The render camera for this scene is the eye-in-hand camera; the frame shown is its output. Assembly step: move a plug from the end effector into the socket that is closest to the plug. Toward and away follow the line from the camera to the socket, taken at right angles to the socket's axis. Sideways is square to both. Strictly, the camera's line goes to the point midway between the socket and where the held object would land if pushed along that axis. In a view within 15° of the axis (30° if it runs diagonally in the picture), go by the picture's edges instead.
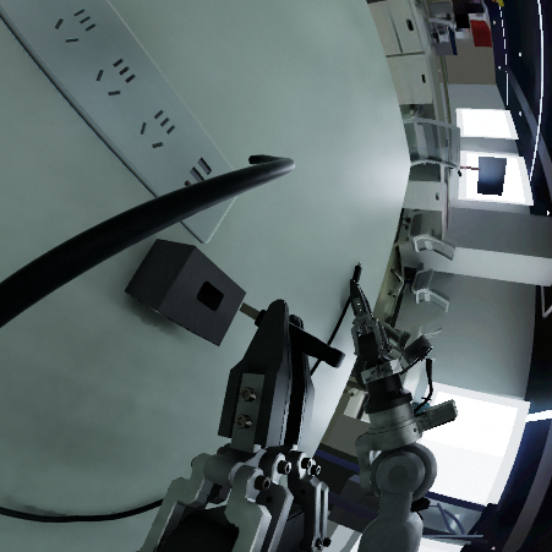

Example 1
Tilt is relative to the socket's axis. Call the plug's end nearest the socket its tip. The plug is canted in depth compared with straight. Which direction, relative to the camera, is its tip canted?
Away from the camera
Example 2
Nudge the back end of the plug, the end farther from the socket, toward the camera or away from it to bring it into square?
Away from it
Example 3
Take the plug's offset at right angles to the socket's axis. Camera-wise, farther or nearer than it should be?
Farther
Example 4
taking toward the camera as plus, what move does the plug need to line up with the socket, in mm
+1.6 mm
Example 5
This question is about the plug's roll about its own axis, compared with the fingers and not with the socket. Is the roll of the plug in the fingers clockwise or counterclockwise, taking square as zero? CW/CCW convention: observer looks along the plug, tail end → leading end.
Counterclockwise
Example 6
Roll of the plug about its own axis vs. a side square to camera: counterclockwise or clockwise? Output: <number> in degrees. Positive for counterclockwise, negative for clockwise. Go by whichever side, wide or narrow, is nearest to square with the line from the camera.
+3
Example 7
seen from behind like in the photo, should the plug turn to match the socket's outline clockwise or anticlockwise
clockwise
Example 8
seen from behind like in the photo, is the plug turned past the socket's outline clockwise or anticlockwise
anticlockwise
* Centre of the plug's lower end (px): [248, 309]
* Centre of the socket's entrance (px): [210, 296]
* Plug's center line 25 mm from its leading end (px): [285, 331]
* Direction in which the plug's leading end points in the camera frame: [-0.72, -0.24, 0.65]
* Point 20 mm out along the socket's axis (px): [236, 305]
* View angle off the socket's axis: 43°
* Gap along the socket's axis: 26.7 mm
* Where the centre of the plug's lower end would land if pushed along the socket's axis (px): [212, 297]
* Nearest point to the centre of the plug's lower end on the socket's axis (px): [246, 308]
